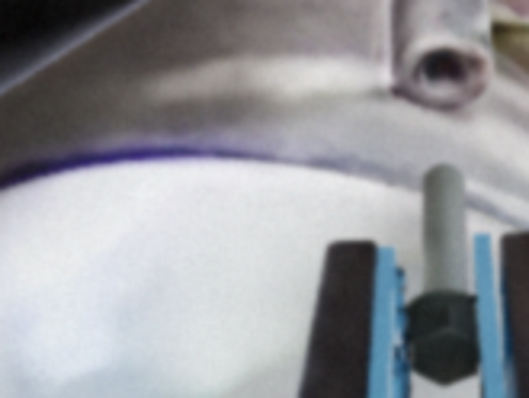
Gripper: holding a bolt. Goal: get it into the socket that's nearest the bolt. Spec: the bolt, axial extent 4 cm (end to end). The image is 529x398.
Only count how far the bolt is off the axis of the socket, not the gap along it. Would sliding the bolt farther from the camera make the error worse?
Yes
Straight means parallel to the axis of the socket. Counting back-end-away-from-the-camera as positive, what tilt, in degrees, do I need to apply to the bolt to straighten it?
14 degrees
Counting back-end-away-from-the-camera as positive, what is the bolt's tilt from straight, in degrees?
-14 degrees
